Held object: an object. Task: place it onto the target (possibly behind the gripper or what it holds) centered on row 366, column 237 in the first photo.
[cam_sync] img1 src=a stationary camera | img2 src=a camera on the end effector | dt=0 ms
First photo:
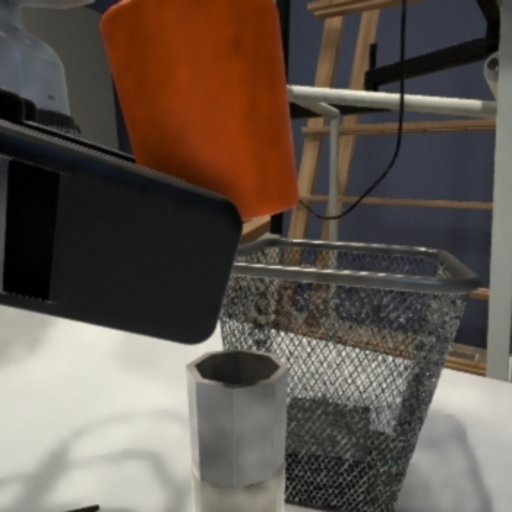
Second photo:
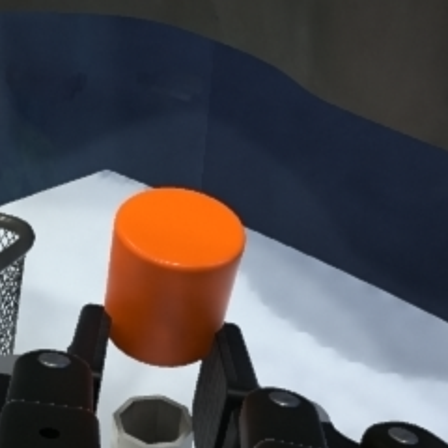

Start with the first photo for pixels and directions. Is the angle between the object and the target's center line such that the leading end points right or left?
Right
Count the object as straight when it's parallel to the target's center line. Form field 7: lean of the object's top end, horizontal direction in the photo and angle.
Left, 10°
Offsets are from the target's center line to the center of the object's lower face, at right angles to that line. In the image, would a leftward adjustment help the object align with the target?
No
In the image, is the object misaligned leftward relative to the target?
Yes
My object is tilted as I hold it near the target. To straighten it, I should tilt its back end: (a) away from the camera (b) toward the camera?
a
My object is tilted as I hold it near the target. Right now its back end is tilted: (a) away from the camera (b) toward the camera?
b
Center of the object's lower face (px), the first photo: (227,213)
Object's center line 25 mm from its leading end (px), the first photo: (192,28)
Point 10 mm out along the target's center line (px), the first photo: (237,315)
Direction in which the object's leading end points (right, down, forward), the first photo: [0.12, 0.89, 0.44]
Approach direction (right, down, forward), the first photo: [-0.04, 0.94, 0.35]
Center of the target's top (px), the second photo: (154,420)
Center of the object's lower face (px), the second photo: (161,325)
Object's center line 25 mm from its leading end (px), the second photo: (180,229)
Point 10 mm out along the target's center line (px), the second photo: (157,386)
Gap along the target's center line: 27.4 mm
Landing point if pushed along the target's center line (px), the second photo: (151,424)
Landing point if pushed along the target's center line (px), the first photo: (229,365)
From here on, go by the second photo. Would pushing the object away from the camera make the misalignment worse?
No
